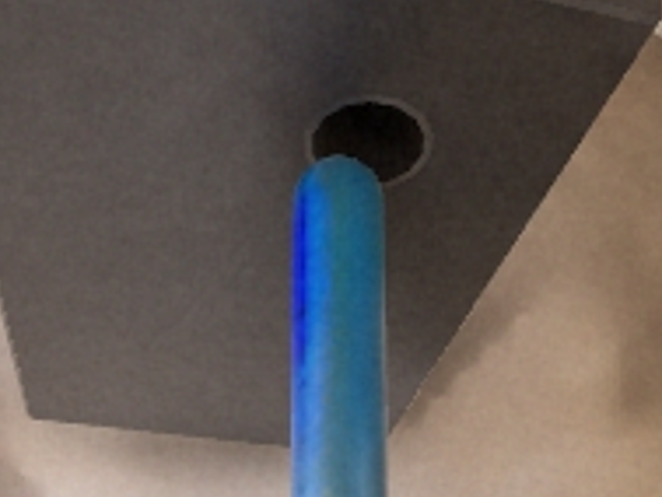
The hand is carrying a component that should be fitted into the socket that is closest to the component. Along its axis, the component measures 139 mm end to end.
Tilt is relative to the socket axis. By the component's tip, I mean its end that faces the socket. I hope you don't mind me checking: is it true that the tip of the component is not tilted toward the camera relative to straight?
Yes

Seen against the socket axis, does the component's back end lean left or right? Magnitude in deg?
right, 1°

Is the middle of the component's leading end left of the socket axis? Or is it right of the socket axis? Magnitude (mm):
left, 2.9 mm

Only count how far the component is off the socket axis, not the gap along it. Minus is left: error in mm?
-2.9 mm

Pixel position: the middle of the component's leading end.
(338, 180)

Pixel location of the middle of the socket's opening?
(367, 145)

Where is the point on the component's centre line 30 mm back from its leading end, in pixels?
(337, 448)

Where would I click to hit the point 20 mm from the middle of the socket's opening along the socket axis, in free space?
(365, 337)

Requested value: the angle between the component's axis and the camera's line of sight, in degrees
44°

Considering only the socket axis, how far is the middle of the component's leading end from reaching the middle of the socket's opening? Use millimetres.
3.4 mm

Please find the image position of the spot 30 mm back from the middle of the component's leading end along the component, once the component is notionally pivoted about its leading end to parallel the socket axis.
(334, 470)

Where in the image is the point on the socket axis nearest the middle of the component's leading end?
(367, 178)

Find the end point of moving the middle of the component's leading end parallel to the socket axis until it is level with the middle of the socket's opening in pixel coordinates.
(338, 148)
